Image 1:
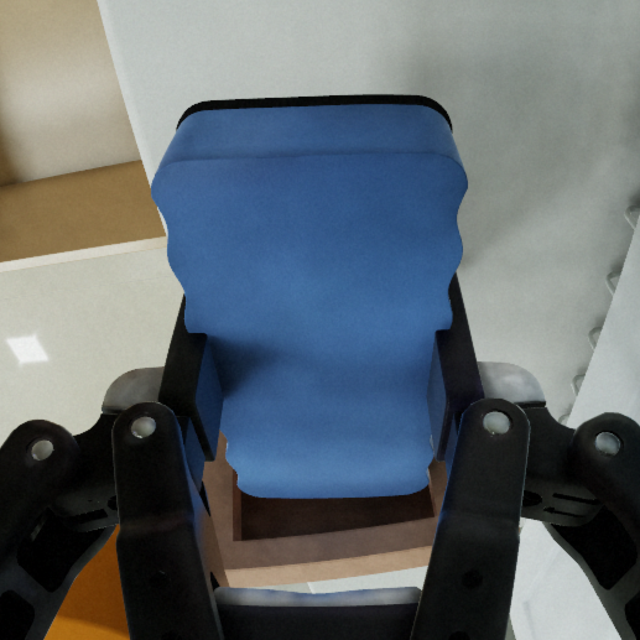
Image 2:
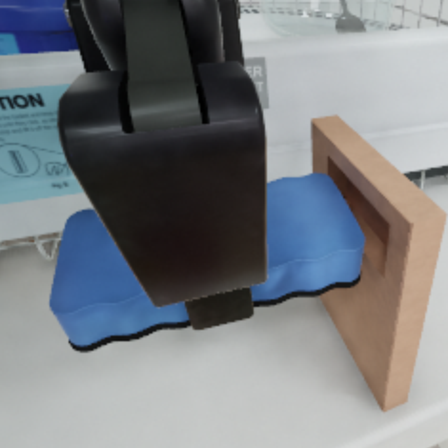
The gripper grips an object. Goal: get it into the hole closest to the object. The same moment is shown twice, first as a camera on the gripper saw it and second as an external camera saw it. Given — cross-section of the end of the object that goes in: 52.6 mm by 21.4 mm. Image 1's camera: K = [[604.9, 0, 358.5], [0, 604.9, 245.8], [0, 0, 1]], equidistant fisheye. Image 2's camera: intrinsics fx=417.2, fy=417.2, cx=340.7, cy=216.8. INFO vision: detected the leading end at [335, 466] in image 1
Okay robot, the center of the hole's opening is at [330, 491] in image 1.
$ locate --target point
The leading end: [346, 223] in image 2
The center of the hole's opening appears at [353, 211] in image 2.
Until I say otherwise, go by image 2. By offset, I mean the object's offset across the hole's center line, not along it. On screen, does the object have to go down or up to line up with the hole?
Up

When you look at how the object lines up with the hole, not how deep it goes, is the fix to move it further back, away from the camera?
No

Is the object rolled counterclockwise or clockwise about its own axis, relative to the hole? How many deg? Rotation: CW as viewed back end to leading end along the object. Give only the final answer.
clockwise, 5°

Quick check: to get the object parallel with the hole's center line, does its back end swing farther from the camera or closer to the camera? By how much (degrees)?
closer, 4°

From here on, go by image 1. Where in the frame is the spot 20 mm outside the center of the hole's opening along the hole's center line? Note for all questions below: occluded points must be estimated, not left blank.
[320, 455]

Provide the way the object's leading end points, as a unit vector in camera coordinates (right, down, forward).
[0.01, 0.79, 0.61]

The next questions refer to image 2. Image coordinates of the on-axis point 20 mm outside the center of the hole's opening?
[308, 222]

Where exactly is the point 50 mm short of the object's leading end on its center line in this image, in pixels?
[228, 246]

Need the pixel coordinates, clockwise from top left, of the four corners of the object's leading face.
[329, 173], [368, 240], [363, 277], [328, 209]

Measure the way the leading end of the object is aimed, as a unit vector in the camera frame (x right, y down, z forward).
[0.94, -0.18, 0.29]

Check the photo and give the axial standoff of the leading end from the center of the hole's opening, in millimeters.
2 mm

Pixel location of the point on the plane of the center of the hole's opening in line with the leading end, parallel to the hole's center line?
[350, 221]

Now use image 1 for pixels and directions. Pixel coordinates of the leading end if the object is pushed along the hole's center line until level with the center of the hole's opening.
[336, 470]
